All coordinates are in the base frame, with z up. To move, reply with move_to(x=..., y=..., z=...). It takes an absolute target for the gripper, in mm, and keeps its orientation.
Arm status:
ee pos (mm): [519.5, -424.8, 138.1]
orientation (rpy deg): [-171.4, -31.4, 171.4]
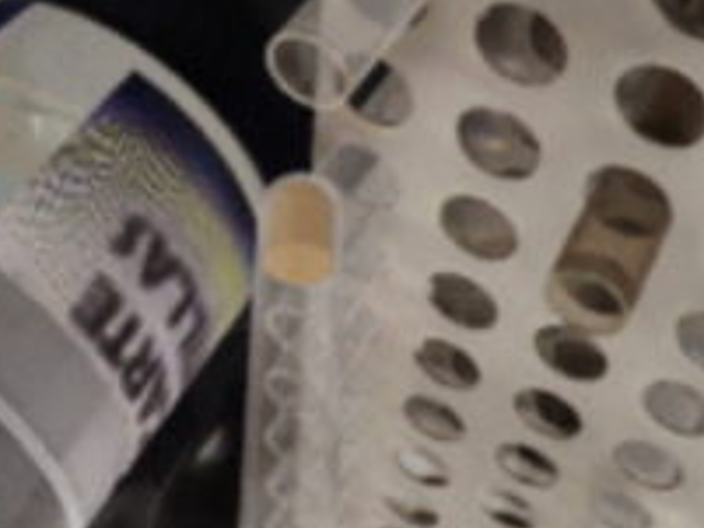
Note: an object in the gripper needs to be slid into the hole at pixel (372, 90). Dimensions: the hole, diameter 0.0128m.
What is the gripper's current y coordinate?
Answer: -424.8
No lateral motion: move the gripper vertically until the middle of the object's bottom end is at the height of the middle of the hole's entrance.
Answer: move_to(x=519.5, y=-424.8, z=122.8)
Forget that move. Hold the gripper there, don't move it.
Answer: move_to(x=519.5, y=-424.8, z=138.1)
